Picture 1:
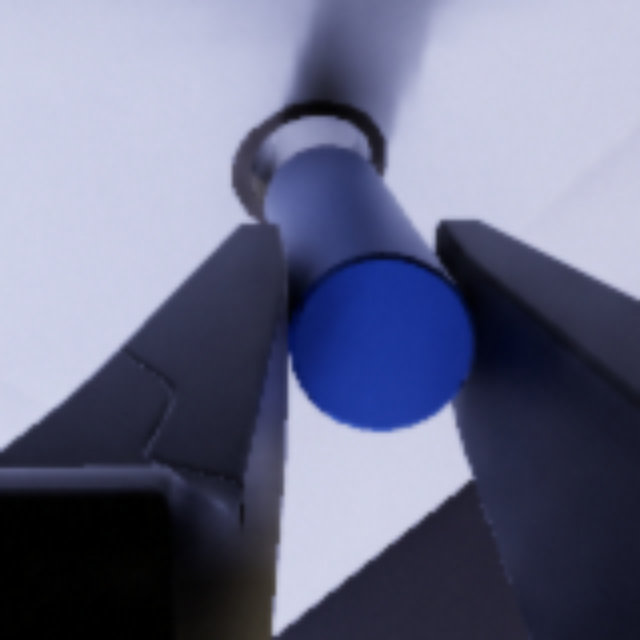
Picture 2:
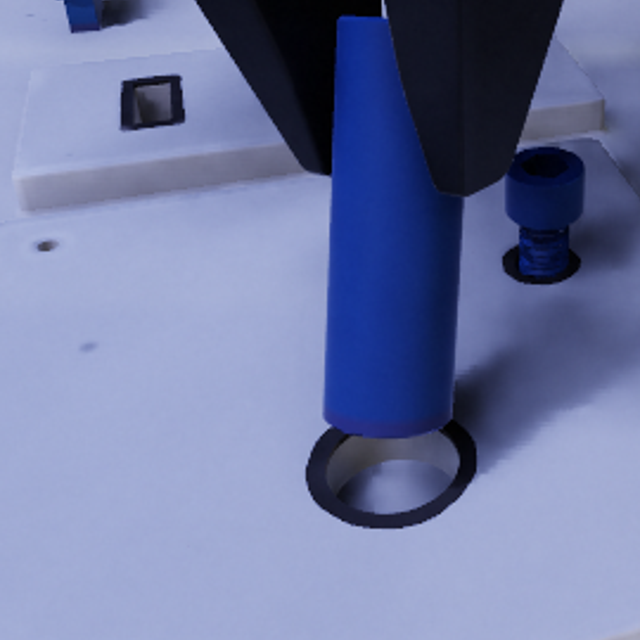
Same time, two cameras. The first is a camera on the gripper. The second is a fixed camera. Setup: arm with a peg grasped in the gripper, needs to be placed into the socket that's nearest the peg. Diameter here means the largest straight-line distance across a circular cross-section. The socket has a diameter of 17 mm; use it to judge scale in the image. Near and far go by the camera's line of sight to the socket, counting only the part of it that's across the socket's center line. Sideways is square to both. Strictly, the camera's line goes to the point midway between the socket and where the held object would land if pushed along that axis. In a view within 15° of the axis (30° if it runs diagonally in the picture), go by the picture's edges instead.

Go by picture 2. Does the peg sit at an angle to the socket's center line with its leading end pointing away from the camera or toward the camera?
toward

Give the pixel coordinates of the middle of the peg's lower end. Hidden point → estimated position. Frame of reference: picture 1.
[325, 204]

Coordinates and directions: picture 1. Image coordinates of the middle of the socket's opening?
[311, 169]

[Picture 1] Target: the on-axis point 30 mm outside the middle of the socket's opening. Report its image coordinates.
[372, 315]

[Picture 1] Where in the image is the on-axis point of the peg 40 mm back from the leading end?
[364, 306]

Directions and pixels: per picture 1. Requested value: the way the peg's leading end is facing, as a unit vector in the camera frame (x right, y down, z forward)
[0.01, -0.14, 0.99]

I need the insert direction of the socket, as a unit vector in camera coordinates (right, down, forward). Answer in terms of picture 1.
[-0.15, -0.49, 0.86]

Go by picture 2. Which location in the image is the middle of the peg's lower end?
[387, 417]

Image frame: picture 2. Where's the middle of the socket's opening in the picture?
[393, 462]

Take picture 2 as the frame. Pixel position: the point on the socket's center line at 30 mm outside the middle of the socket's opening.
[376, 273]

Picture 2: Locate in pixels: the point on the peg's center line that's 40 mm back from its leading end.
[401, 98]

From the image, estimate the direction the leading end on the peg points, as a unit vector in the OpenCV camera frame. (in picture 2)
[-0.06, 0.99, 0.13]

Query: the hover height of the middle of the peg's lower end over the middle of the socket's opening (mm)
8 mm

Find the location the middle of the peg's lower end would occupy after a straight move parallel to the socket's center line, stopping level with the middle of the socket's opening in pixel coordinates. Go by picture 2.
[392, 463]

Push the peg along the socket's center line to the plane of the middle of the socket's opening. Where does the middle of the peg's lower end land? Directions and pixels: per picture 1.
[311, 170]

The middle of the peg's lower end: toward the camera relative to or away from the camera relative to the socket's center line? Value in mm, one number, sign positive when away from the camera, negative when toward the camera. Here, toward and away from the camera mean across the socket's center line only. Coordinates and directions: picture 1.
0
